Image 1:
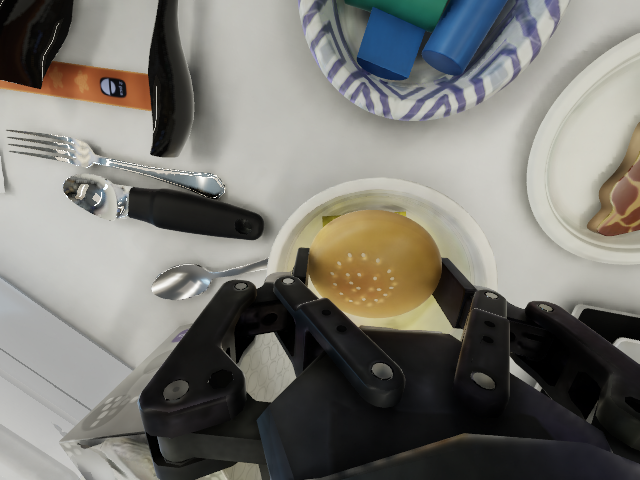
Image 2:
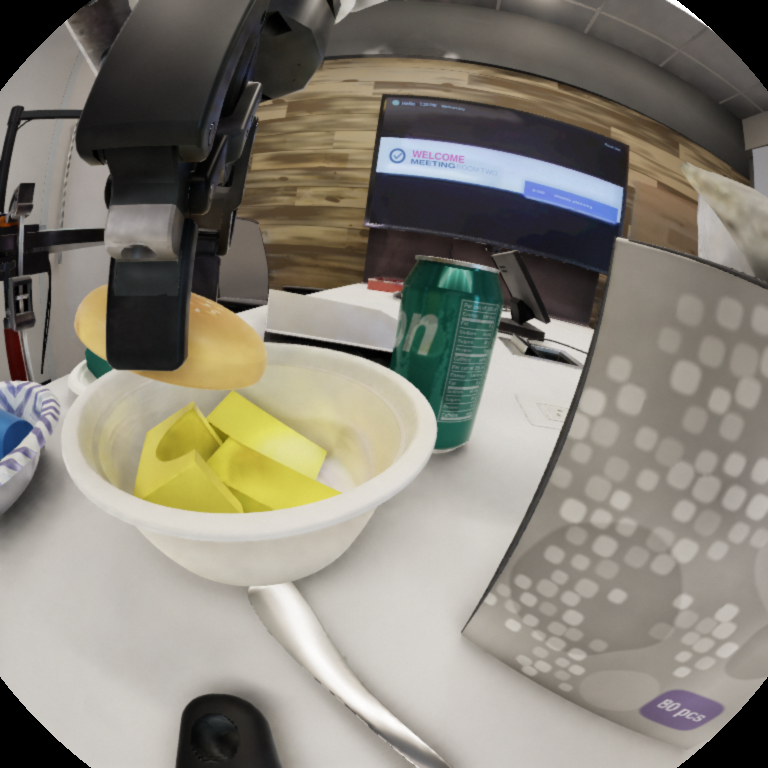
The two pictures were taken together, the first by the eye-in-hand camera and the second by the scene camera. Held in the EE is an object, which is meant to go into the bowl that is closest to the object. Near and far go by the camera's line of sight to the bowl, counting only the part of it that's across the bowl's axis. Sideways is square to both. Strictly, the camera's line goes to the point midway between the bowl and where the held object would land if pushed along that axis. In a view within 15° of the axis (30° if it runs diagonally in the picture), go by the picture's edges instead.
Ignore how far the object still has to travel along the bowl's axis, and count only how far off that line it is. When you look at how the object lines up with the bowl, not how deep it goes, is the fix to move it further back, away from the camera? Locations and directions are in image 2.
Yes
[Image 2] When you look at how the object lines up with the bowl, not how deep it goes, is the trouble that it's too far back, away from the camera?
No
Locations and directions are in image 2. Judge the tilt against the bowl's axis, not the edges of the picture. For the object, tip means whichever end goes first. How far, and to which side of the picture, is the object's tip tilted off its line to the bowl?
20° to the left
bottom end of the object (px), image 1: (371, 264)
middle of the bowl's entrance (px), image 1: (374, 291)
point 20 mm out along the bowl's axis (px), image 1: (375, 307)
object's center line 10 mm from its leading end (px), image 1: (371, 276)
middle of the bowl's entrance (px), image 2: (245, 391)
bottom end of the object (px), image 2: (169, 344)
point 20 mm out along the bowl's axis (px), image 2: (245, 344)
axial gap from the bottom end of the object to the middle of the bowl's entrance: 21.9 mm
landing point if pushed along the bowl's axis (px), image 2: (174, 399)
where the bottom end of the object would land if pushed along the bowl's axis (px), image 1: (371, 251)
